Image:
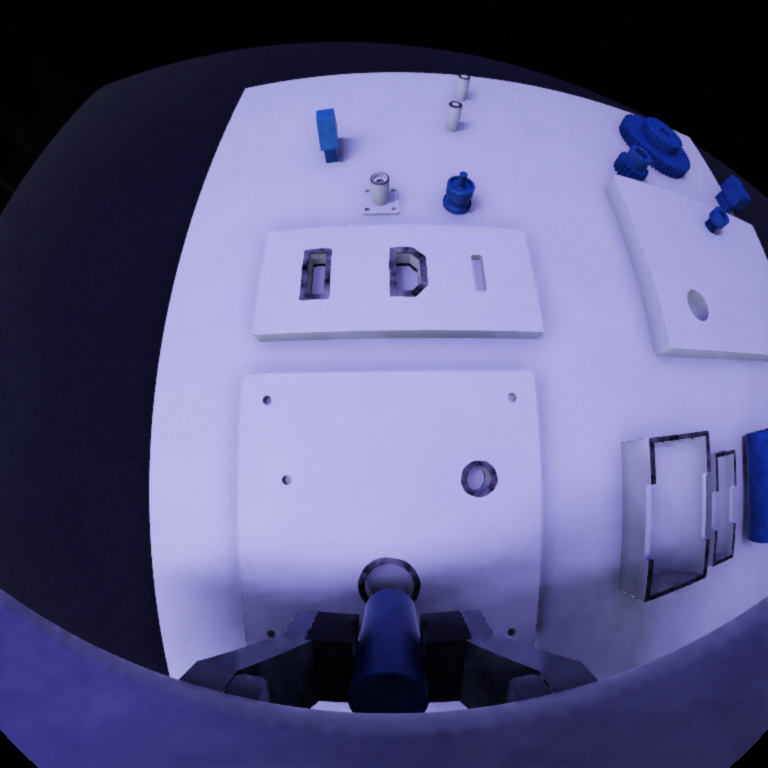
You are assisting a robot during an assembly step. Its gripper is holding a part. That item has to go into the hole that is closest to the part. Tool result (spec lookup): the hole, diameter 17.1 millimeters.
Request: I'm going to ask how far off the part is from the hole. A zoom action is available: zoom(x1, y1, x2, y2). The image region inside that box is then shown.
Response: zoom(270, 510, 490, 730)
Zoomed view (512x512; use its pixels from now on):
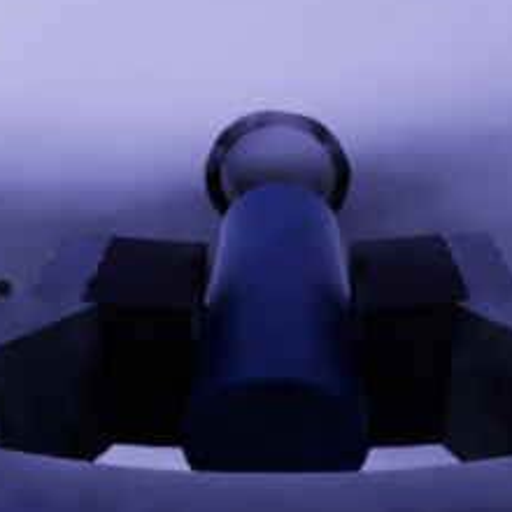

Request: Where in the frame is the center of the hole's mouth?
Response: x=277, y=178

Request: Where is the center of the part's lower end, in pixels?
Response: x=279, y=232

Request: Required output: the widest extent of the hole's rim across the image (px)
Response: 114 px

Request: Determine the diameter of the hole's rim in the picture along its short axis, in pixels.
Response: 101 px

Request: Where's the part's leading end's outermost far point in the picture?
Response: x=279, y=280

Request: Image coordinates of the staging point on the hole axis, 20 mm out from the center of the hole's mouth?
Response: x=277, y=228

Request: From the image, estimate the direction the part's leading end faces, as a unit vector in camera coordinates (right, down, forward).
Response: [0.02, 0.21, 0.98]

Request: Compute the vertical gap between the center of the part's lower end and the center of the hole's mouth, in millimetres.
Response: 13.4 mm

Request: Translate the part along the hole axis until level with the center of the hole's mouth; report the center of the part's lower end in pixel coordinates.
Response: x=279, y=198

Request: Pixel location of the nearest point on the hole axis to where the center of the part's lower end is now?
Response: x=277, y=209

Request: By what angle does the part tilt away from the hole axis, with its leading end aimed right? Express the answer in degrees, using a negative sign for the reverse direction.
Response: 0

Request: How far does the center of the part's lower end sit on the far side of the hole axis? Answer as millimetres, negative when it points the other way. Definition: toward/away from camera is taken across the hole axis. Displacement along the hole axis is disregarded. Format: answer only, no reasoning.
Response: 3.5

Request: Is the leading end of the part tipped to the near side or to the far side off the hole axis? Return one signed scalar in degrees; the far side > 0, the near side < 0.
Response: -1

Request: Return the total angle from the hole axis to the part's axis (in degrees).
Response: 1°
